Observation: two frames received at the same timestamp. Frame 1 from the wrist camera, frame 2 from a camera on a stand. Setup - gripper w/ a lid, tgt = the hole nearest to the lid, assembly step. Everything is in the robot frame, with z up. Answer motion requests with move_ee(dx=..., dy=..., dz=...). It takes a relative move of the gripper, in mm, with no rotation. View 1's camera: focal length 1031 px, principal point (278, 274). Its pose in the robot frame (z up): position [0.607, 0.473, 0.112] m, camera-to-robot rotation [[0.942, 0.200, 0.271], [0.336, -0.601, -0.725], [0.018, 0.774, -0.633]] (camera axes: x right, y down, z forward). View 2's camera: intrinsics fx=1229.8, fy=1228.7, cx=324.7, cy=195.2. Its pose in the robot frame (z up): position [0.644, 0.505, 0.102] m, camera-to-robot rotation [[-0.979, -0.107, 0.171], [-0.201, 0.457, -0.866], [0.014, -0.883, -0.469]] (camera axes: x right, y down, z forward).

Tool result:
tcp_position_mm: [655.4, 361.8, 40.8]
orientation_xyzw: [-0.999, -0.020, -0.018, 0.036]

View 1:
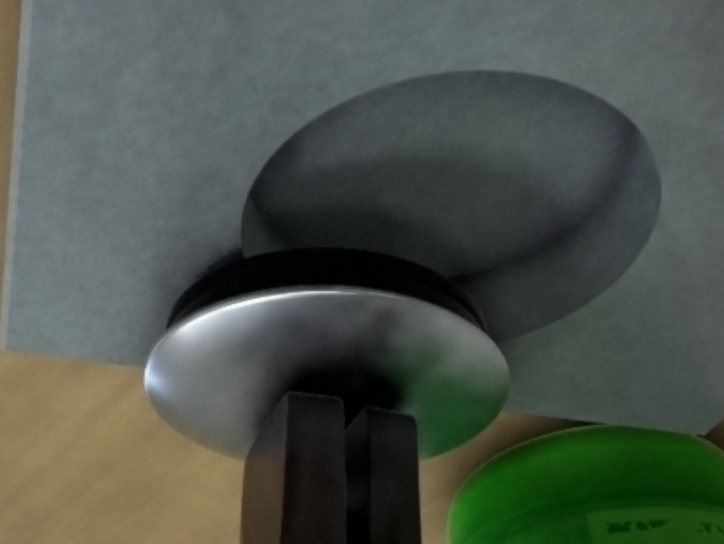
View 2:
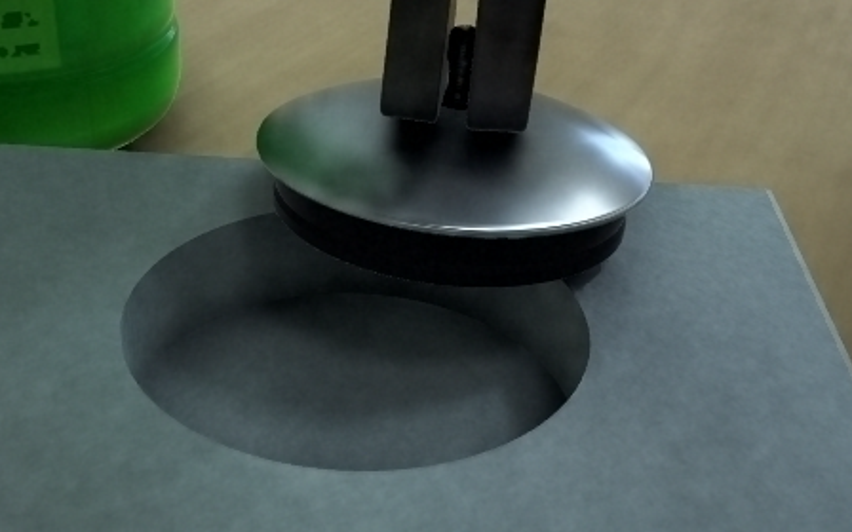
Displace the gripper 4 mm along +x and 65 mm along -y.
move_ee(dx=4.0, dy=-65.0, dz=0.0)
